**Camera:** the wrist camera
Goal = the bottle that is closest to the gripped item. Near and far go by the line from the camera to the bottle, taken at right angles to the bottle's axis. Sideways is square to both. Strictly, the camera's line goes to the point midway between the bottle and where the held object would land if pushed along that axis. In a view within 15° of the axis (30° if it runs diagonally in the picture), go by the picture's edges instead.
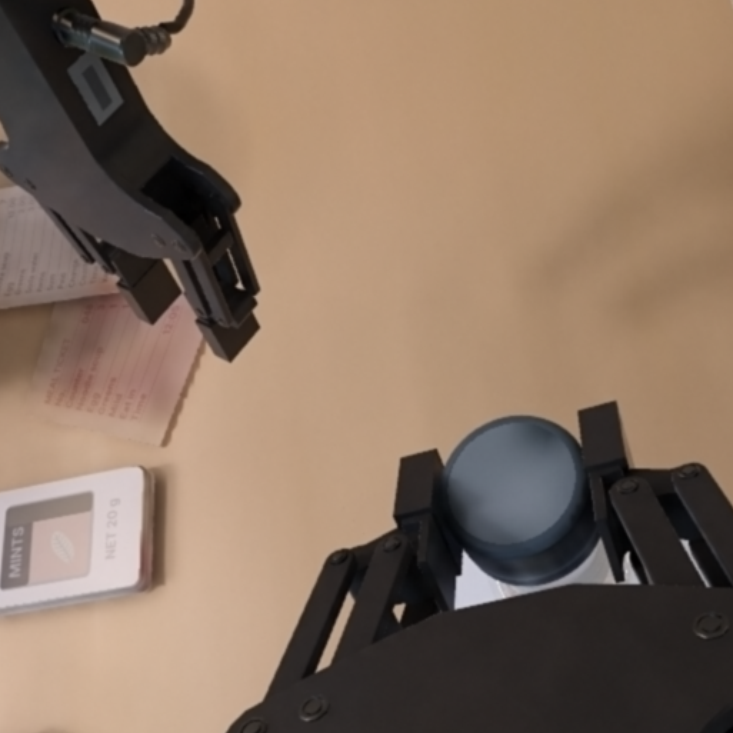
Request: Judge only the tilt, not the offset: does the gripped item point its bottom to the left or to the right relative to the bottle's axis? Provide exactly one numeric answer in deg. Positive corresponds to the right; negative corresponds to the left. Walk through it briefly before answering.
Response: Bottom at (532, 516)
10 mm back along its center line: (520, 497)
If it were straight, that would be at (522, 499)
The difference has a component of 1.3 px to the left
At about 5.07 px/mm, that's 1.3 / 5.07 = 0.3 mm
Its top leans asin(0.3 / 10) = 2° that way, so its bottom points to the right
Answer: +2
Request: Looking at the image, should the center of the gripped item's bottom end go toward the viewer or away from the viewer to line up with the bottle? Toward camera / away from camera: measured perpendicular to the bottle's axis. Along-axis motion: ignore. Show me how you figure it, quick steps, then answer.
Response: Bottom at (532, 516), bottle at (544, 536)
Gap along the axis ≈ 6.9 mm
Pushed straight on, it lands at (538, 527)
Its miss has a component of 10.6 px away from the viewer
Scale that way ≈ 4.37 px/mm
Offset = 10.6 / 4.37 = 2.4 mm
Answer: toward
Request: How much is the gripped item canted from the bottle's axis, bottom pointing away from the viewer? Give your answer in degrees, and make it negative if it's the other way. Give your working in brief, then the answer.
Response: Bottom at (532, 516)
10 mm back along its center line: (520, 497)
If it were straight, that would be at (522, 499)
The difference has a component of 2.6 px away from the viewer
At about 4.62 px/mm, that's 2.6 / 4.62 = 0.6 mm
Its top leans asin(0.6 / 10) = 3° that way, so its bottom points toward the viewer
Answer: -3
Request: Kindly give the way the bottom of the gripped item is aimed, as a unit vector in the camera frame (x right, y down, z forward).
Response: [0.31, 0.35, 0.88]
